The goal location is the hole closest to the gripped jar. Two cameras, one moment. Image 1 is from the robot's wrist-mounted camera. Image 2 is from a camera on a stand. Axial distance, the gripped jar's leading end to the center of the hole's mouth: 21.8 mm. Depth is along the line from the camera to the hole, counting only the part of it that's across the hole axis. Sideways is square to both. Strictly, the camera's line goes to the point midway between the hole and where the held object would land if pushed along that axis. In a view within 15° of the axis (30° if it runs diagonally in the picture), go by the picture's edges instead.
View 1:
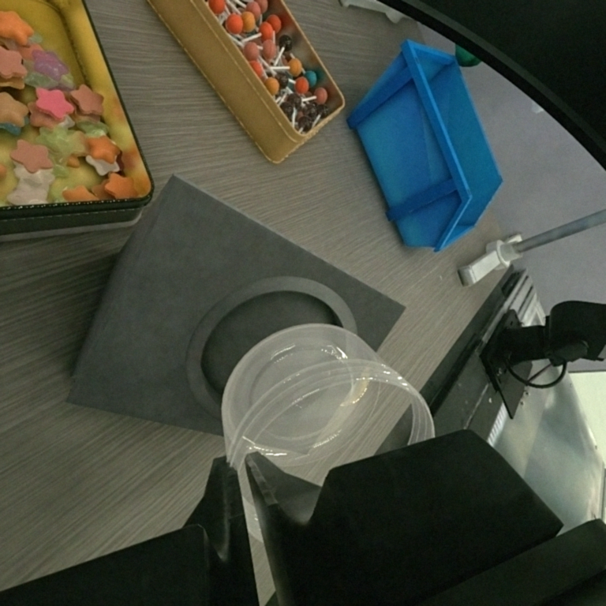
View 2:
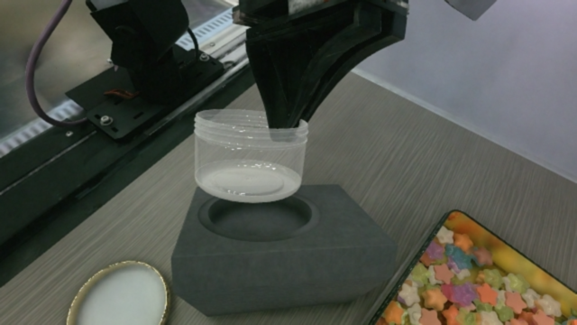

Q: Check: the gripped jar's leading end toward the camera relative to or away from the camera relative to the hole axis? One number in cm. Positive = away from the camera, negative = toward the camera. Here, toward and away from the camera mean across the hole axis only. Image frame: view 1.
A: 0.92
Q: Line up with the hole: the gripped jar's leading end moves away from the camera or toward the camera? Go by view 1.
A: toward
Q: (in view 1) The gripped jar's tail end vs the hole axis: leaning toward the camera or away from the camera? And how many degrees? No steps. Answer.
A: toward, 3°
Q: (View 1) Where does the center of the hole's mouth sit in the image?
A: (278, 360)
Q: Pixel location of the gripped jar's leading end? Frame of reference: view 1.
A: (302, 392)
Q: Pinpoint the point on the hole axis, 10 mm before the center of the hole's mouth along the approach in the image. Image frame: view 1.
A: (282, 370)
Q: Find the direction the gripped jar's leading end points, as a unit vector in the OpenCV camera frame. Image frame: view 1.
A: [-0.29, -0.34, 0.89]
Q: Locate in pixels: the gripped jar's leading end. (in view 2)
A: (249, 183)
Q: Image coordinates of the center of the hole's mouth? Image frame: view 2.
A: (261, 209)
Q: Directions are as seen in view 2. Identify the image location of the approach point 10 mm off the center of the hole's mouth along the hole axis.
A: (261, 198)
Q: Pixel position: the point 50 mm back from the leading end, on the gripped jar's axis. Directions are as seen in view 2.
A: (253, 120)
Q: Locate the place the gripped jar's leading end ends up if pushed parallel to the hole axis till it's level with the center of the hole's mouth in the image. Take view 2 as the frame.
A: (248, 208)
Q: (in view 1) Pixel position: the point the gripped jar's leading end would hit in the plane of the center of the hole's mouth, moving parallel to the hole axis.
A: (290, 368)
